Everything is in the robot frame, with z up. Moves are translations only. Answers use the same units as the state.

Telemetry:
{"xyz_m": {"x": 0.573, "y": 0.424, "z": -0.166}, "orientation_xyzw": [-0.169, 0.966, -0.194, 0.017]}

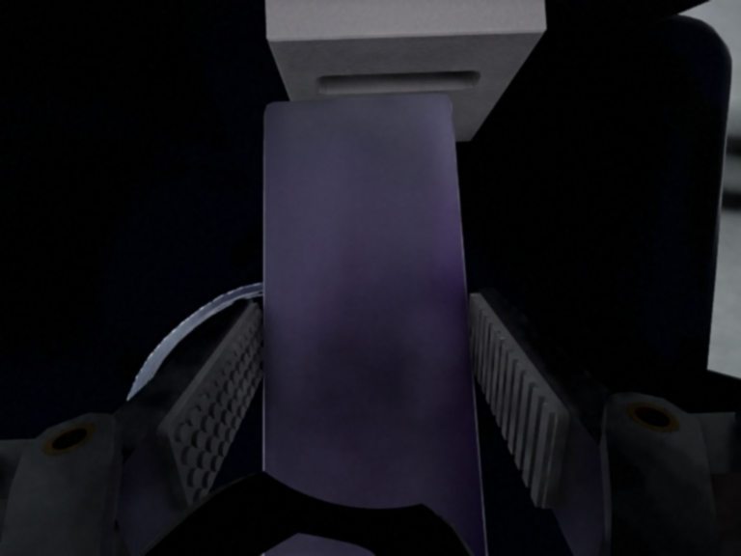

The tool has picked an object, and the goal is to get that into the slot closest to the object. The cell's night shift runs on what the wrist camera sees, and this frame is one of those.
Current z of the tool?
-0.166 m
